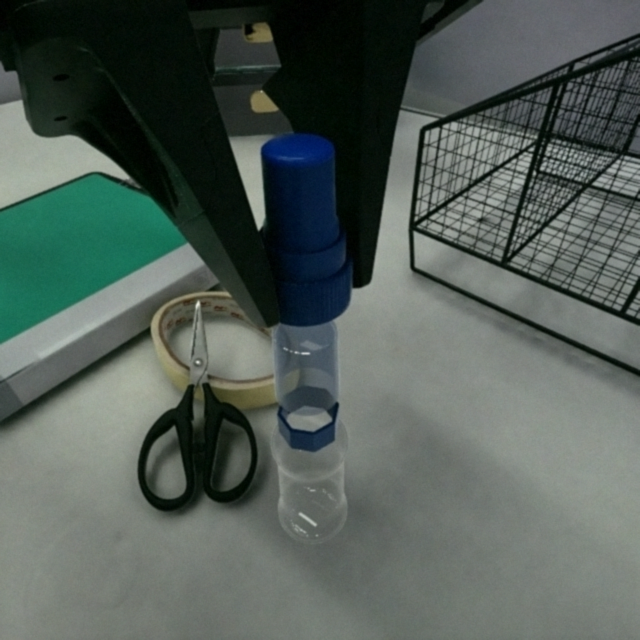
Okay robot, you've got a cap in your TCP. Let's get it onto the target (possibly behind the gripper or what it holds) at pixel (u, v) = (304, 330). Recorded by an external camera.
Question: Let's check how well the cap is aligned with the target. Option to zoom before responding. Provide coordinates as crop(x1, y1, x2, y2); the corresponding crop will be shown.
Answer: crop(230, 110, 520, 400)
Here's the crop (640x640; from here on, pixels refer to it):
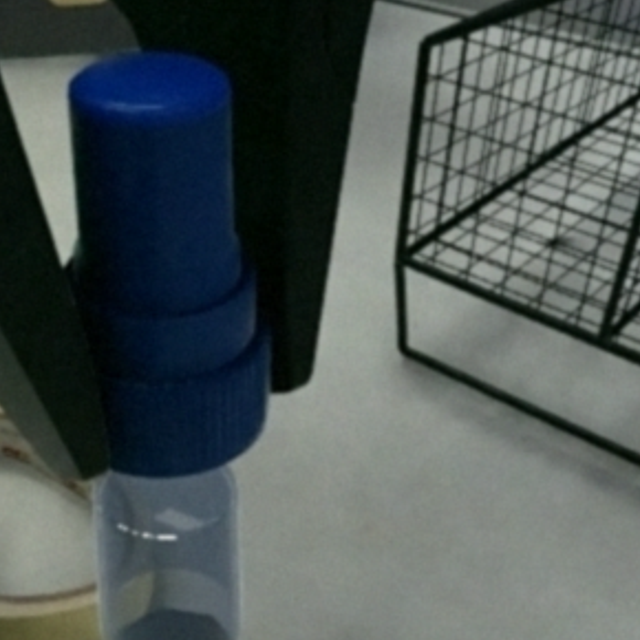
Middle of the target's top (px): (165, 486)
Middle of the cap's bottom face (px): (164, 412)
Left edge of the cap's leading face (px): (61, 416)
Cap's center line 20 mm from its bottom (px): (158, 283)
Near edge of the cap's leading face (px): (167, 480)
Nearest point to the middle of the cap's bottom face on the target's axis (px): (162, 427)
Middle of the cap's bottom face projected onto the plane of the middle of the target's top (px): (167, 470)
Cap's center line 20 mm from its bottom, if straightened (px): (159, 284)

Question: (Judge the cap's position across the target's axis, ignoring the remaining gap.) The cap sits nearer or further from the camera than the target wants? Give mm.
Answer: Further, 3.3 mm.

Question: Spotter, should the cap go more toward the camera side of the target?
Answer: Yes
